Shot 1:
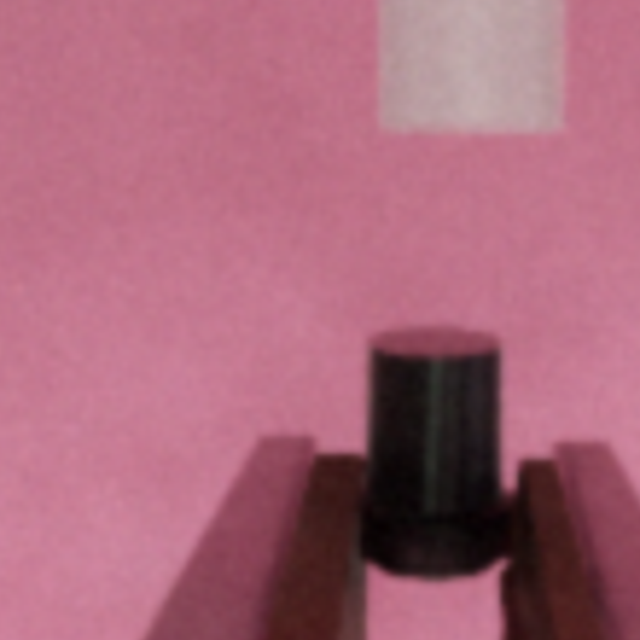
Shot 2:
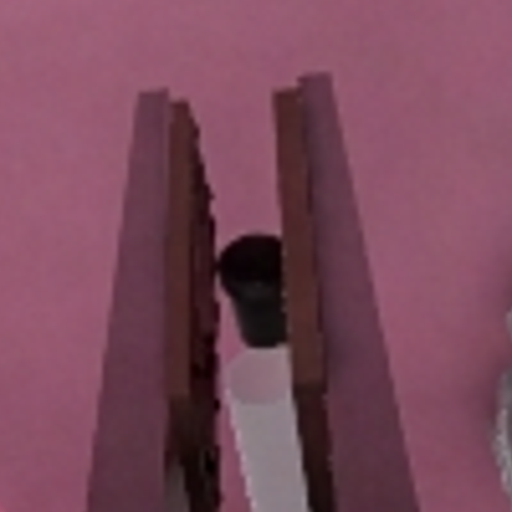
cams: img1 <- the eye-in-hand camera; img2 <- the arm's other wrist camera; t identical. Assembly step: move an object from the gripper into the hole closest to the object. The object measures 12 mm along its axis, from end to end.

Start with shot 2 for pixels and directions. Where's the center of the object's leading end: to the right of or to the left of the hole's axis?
right
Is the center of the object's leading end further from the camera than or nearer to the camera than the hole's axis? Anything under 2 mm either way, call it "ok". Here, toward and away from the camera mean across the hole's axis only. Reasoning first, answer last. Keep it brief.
Shot 2: leading end at [267, 327], hole at [262, 374]
Shot 1: leading end at [434, 341], hole at [470, 127]
Let g be the gap along the axis, d the offset away from shot 2's camera, and s the offset to the right in shot 2
s ≈ 1.6 mm
In shot 2 it looks 5.2 mm out along the axis: 0.67 g + 0.75 d = 5.2
In shot 1 it looks 11.0 mm out along the axis: 1.0 g - 0.06 d = 11.0
Solving: g = 10.8 mm, d = -2.7 mm
Answer: nearer
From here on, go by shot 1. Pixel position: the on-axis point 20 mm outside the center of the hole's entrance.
[468, 492]
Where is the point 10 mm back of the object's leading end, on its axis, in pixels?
[434, 523]
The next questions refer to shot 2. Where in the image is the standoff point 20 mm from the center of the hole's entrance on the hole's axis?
[239, 258]
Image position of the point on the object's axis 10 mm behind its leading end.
[256, 267]
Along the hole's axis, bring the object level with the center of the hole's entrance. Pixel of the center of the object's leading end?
[278, 387]
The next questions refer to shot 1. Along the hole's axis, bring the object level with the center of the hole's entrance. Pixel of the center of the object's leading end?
[434, 130]
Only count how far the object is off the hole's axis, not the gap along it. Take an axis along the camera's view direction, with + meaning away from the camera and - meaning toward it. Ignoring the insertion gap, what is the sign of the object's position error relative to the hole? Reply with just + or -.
-
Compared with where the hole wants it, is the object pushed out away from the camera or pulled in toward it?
Pulled in
